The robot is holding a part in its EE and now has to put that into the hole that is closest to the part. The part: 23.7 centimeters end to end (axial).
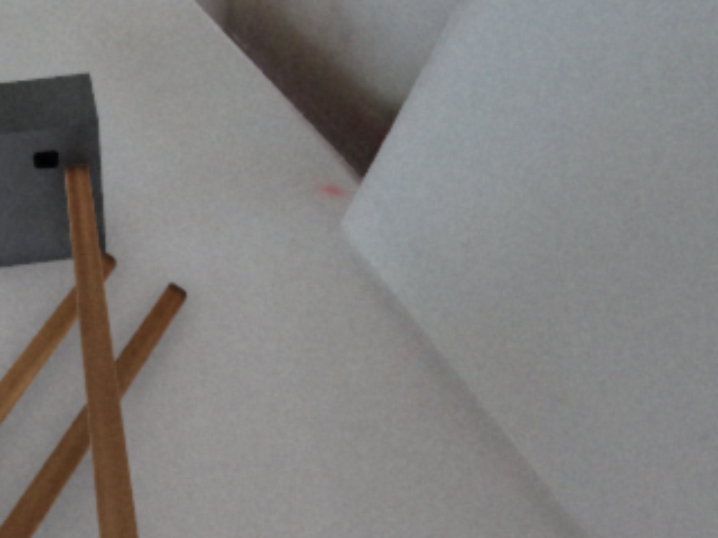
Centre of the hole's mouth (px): (46, 160)
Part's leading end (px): (76, 169)
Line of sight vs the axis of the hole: 48°
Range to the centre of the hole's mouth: 13.9 cm
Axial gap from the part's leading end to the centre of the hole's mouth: 3.4 mm
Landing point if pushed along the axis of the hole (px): (75, 161)
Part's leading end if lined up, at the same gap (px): (46, 168)
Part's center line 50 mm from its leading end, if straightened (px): (95, 330)

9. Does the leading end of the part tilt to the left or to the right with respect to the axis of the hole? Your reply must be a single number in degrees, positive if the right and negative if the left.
0

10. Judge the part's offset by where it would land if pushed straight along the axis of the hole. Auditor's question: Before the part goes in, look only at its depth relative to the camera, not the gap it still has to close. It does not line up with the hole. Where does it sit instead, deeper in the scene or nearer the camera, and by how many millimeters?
Deeper in the scene, 1.9 mm

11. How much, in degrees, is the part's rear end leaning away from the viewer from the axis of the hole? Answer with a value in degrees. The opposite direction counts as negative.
+9

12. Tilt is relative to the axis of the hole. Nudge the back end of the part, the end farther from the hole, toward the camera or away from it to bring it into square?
Toward the camera
